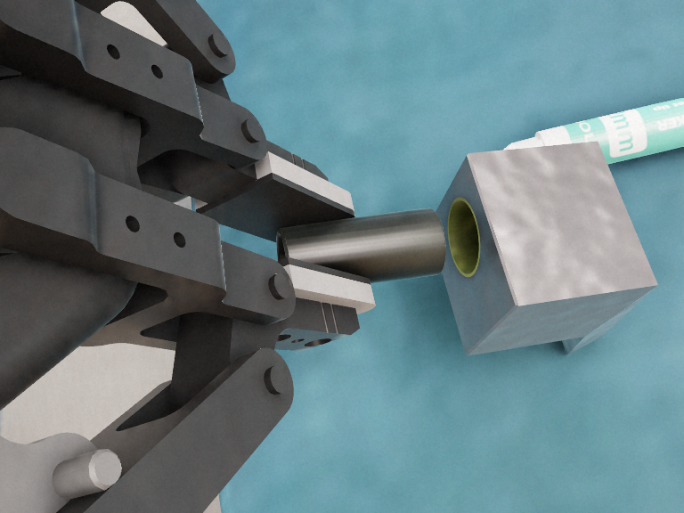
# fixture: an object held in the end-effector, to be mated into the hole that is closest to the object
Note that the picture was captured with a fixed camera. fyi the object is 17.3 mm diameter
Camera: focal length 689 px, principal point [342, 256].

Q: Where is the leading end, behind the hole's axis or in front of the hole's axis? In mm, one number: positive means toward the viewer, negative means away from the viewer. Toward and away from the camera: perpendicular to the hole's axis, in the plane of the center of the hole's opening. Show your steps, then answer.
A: Leading end at [433, 241], hole at [463, 237]
Gap along the axis ≈ 7.8 mm
Pushed straight in, it lands at [461, 237]
Its miss has a component of 1.3 px away from the viewer
Scale that way ≈ 1.5 px/mm
Offset = 1.3 / 1.5 = 0.9 mm
=> -0.9
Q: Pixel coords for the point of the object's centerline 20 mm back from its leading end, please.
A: [358, 251]
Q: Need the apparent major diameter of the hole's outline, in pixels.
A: 74 px
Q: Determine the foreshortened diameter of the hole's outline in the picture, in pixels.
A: 29 px
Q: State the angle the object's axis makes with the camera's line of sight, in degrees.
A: 69°
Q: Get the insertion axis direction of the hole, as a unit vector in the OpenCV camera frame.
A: [0.97, -0.12, 0.22]
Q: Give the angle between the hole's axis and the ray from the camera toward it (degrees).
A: 67°
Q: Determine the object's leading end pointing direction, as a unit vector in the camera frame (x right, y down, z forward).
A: [0.97, -0.13, 0.23]
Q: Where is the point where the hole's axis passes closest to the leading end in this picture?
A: [434, 240]
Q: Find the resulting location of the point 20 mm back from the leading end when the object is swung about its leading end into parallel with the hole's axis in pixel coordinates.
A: [358, 250]
